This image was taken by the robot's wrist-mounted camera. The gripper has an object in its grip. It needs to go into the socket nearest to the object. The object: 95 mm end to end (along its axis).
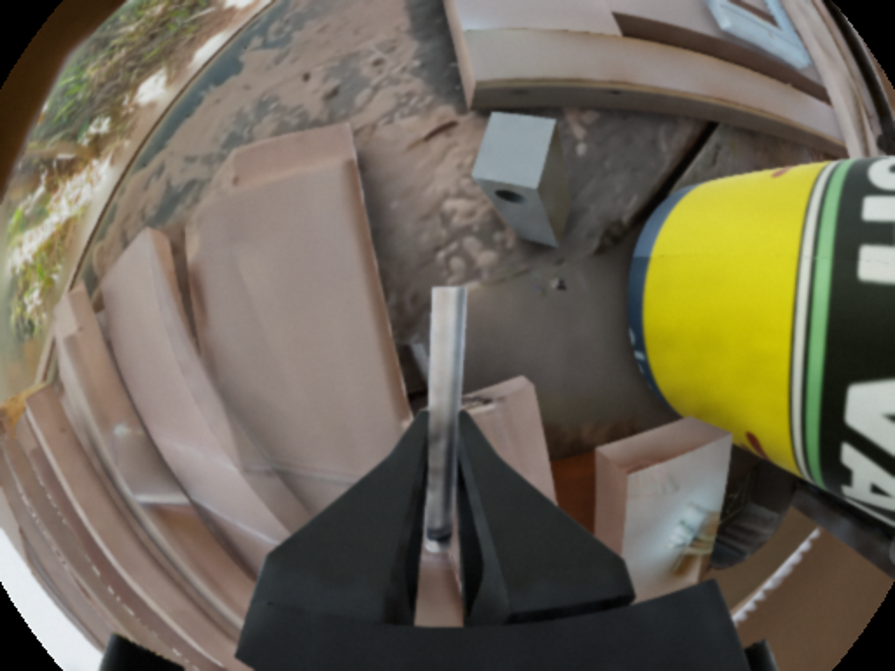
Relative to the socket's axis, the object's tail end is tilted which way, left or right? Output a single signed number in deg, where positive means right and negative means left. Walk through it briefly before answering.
Leading end at (450, 285)
50 mm back along its center line: (443, 440)
If it were straight, that would be at (405, 433)
The difference has a component of 39.0 px right
At about 3.05 px/mm, that's 39.0 / 3.05 = 12.8 mm
Its tail end leans asin(12.8 / 50) = 15° that way, so its leading end points left
Final answer: 15

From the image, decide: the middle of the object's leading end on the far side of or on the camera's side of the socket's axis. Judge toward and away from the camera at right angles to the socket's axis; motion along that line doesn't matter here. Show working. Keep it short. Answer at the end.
Leading end at (450, 285), socket at (511, 197)
Gap along the axis ≈ 36.3 mm
Pushed straight in, it lands at (484, 176)
Its miss has a component of 11.7 px towards the camera
Scale that way ≈ 0.95 px/mm
Offset = 11.7 / 0.95 = 12.3 mm
Final answer: Camera's side
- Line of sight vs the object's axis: 88 degrees
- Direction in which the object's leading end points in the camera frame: [0.04, -0.99, -0.11]
